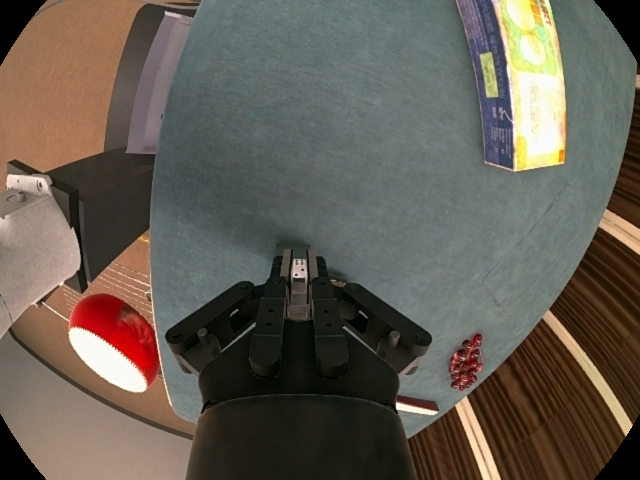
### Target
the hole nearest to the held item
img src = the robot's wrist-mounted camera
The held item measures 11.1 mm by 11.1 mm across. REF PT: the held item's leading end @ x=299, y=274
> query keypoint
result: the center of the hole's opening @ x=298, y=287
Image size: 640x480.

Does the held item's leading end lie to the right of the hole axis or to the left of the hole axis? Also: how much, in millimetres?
Right, 0.4 mm

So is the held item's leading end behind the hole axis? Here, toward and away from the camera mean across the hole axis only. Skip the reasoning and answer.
Yes

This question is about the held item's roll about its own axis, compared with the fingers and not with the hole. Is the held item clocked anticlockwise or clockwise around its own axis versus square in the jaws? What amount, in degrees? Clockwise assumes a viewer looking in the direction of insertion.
Anticlockwise, 1.0°

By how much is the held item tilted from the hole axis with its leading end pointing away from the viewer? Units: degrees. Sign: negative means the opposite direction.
-0.6
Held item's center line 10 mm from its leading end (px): x=299, y=263
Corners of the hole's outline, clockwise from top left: x=290, y=282, x=306, y=283, x=306, y=293, x=289, y=292
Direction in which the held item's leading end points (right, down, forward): [-0.06, 0.90, 0.44]
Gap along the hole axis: 11.1 mm
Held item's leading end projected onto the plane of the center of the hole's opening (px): x=298, y=286
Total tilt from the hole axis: 0.9°
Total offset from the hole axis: 2.6 mm
